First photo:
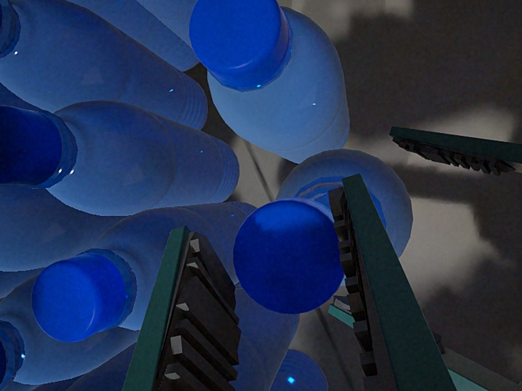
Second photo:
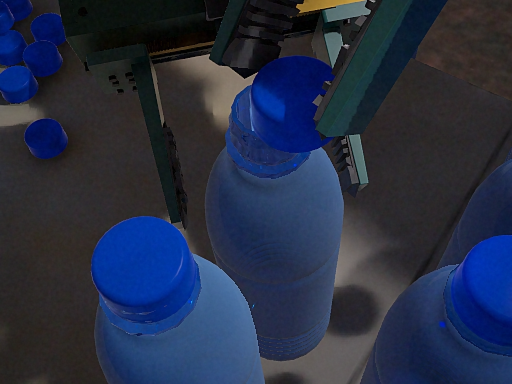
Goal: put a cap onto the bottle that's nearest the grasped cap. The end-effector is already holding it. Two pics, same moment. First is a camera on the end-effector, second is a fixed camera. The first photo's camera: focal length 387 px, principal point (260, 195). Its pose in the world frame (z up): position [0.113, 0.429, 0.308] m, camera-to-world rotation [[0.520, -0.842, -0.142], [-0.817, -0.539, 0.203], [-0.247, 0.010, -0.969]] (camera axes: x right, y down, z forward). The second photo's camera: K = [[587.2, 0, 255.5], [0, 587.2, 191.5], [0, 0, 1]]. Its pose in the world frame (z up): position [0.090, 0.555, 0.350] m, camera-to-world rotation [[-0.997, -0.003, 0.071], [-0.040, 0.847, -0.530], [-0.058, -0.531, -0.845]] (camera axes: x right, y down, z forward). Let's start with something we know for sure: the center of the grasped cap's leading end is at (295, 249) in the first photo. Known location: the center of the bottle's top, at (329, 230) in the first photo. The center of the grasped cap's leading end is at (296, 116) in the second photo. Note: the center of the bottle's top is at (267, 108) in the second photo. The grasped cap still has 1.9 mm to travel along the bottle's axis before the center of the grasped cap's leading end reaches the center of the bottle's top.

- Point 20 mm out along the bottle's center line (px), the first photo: (323, 239)
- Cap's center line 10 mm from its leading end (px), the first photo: (288, 255)
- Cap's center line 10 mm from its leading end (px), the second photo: (296, 95)
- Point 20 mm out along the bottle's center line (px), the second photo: (264, 65)
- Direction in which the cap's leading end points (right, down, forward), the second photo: [0.06, 0.53, 0.84]
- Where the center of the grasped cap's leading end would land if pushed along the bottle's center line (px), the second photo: (296, 119)
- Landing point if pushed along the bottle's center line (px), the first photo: (296, 248)
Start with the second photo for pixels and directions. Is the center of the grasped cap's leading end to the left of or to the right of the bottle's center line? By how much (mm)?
Right, 9 mm
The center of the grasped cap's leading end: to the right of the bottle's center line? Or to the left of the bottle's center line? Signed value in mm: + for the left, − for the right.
-9
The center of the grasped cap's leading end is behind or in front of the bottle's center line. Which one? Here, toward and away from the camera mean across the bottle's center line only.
In front
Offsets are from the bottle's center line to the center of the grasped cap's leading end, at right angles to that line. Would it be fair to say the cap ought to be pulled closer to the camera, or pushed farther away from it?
pushed
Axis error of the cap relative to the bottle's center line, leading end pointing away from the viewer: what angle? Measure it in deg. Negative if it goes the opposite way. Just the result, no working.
-0.1
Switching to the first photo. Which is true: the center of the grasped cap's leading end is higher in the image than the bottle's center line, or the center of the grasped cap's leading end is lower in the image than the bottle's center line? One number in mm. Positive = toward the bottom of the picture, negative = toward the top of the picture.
5
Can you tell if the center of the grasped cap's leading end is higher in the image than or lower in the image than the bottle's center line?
Lower
